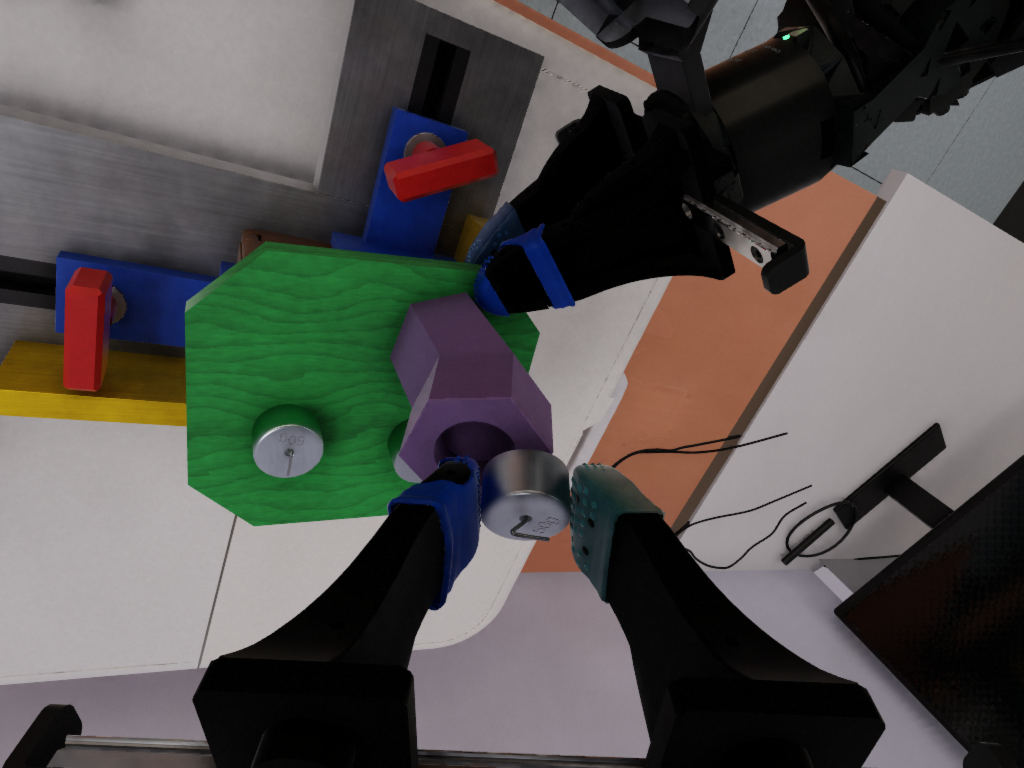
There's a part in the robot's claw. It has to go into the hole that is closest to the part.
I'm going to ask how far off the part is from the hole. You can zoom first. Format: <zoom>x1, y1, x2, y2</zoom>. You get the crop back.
<zoom>360, 300, 710, 650</zoom>
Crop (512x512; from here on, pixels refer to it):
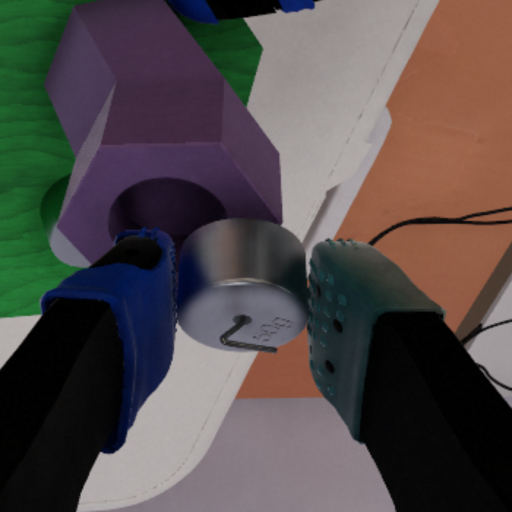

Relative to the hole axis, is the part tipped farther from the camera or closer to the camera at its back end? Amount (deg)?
13° farther

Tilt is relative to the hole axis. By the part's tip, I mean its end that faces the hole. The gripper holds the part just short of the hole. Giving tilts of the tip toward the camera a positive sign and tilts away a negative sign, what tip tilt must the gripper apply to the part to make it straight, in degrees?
-13°

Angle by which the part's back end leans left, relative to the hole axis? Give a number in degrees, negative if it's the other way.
-1

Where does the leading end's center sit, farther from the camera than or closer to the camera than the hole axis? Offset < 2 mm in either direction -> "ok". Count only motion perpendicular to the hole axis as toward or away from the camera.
closer

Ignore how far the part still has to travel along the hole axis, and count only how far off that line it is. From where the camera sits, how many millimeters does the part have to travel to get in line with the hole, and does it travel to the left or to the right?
15 mm, to the left

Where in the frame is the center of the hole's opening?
(168, 226)

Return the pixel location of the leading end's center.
(242, 254)

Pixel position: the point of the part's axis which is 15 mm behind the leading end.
(242, 321)

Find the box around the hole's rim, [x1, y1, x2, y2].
[108, 177, 229, 272]

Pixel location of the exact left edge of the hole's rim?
(107, 222)

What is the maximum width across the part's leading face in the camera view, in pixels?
125

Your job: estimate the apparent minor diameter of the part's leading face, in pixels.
73

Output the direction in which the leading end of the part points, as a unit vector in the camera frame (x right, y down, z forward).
[0.02, -0.72, 0.69]

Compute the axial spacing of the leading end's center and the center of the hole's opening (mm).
10

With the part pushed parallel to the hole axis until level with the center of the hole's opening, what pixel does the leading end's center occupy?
(243, 220)

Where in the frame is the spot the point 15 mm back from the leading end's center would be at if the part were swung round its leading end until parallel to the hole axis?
(242, 309)

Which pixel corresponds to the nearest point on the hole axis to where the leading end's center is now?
(164, 260)
